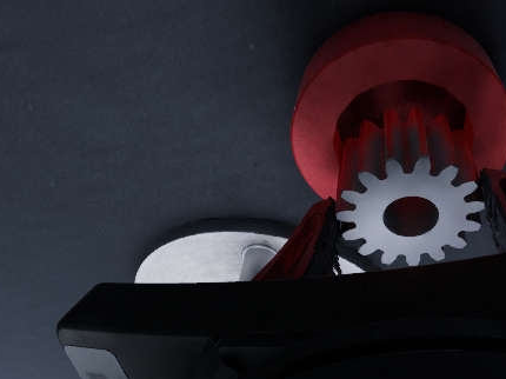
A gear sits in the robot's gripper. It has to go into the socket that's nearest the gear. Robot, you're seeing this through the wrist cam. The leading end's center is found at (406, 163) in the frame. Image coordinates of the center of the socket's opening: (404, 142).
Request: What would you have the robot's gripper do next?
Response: Shift the gear 6.0 mm closer to the camera. Then guide it straight in.
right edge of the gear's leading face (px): (471, 155)
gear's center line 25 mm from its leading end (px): (410, 216)
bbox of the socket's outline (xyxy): [332, 79, 473, 196]
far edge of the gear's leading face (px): (411, 211)
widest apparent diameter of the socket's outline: 142 px
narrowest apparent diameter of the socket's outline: 116 px
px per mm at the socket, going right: 3.1
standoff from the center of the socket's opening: 3.0 mm
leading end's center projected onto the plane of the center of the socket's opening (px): (405, 157)
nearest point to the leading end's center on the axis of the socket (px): (404, 148)
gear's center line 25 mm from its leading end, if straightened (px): (412, 216)
